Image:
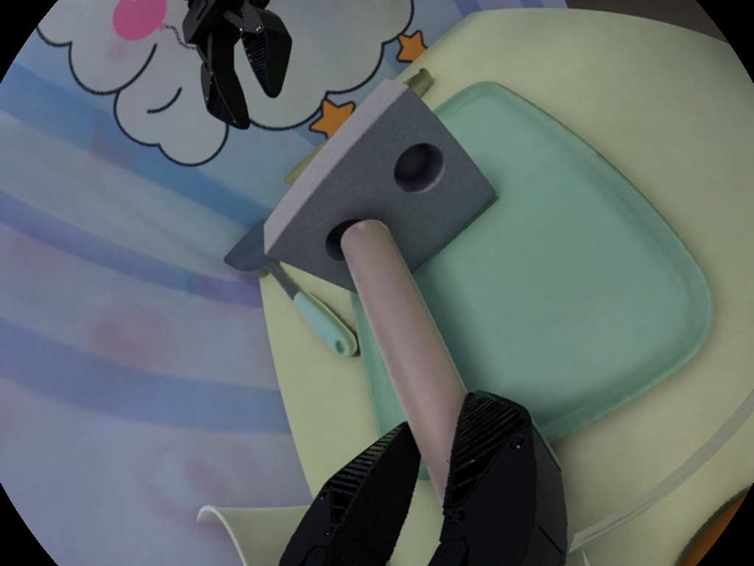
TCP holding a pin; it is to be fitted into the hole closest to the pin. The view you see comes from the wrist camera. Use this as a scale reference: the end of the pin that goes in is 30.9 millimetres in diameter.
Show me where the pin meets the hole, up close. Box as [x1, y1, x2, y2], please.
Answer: [250, 140, 500, 390]
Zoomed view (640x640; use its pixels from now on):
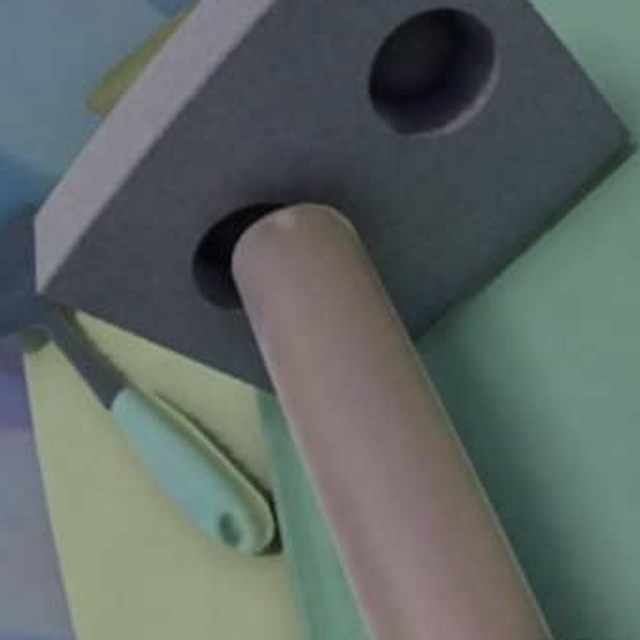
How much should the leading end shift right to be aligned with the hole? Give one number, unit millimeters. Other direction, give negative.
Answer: -8.4
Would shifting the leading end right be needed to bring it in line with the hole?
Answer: No
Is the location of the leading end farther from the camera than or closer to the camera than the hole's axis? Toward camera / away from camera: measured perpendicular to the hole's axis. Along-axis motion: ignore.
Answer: Closer
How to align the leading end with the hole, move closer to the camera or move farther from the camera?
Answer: Farther
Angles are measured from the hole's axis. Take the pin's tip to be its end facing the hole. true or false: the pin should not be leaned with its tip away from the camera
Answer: false
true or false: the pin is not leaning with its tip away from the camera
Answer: true
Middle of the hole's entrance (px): [259, 261]
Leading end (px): [291, 245]
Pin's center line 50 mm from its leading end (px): [367, 422]
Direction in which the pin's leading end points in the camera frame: [-0.33, -0.80, 0.50]
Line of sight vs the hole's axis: 39°
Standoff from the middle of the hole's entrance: 4.0 mm
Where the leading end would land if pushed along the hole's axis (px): [286, 236]
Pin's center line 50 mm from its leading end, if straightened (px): [364, 394]
